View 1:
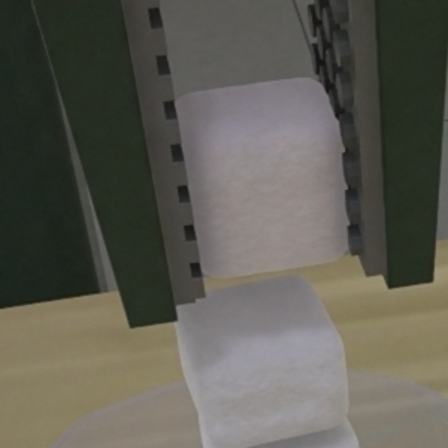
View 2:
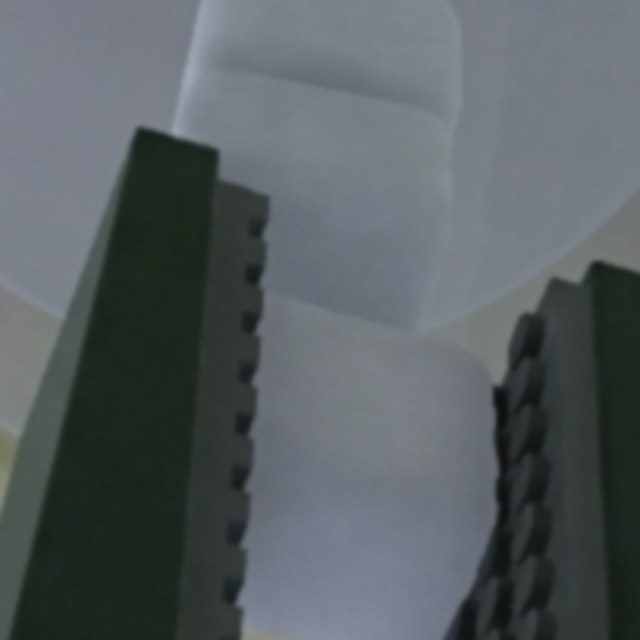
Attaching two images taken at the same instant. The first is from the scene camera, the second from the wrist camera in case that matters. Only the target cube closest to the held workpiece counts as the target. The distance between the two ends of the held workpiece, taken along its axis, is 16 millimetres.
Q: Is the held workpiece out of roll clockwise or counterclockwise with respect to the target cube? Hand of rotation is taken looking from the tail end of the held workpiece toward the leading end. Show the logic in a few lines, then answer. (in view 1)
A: Across its leading end, its midline runs from [194, 259] to [342, 236]
Matched to the target cube, that would run from [195, 262] to [340, 233]
So it's rolled about 5° clockwise
Final answer: clockwise
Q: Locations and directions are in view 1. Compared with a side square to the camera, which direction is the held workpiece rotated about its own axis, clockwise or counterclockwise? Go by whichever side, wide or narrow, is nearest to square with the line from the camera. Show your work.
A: Across its leading end, its midline runs from [194, 259] to [342, 236]
Square to the camera, that would run from [194, 255] to [343, 240]
So it's rolled about 6° counterclockwise
Final answer: counterclockwise
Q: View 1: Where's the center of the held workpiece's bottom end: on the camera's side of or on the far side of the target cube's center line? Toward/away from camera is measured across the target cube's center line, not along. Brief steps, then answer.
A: View 1: leading end at [269, 247], target cube at [255, 313]
View 2: leading end at [331, 387], target cube at [291, 307]
Let g be the gap along the axis, d the offset away from view 1's camera, and s the offset to the right in view 1
s ≈ 2.2 mm
In view 1 it looks 6.7 mm out along the axis: 0.82 g + 0.57 d - 0.01 s = 6.7
In view 2 it looks 4.4 mm out along the axis: 0.58 g - 0.76 d + 0.3 s = 4.4
Solving: g = 7.6 mm, d = 0.9 mm
Final answer: far side
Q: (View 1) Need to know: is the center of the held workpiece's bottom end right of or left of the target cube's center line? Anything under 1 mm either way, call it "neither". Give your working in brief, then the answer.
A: Leading end at [269, 247], target cube at [255, 313]
Gap along the axis ≈ 7.5 mm
Pushed straight on, it lands at [275, 307]
Its miss has a component of 20.8 px right
Scale that way ≈ 9.3 px/mm
Offset = 20.8 / 9.3 = 2.2 mm
Final answer: right
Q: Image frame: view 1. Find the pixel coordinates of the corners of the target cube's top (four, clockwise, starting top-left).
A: [173, 290], [303, 264], [341, 338], [202, 368]
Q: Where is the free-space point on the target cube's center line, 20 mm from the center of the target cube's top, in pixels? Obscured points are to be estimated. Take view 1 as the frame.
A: [234, 145]
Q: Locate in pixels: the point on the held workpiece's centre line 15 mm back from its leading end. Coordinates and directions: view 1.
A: [253, 116]
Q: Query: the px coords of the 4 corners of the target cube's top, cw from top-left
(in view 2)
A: [192, 174], [450, 226], [386, 434], [137, 384]
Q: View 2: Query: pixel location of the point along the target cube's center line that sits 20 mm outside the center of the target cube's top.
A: [283, 524]
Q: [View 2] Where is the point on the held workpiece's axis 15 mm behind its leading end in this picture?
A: [324, 559]
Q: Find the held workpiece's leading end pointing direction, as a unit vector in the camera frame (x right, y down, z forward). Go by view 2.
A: [0.07, -0.57, 0.82]
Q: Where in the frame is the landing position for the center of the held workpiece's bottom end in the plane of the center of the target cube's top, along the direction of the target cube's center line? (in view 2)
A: [333, 309]
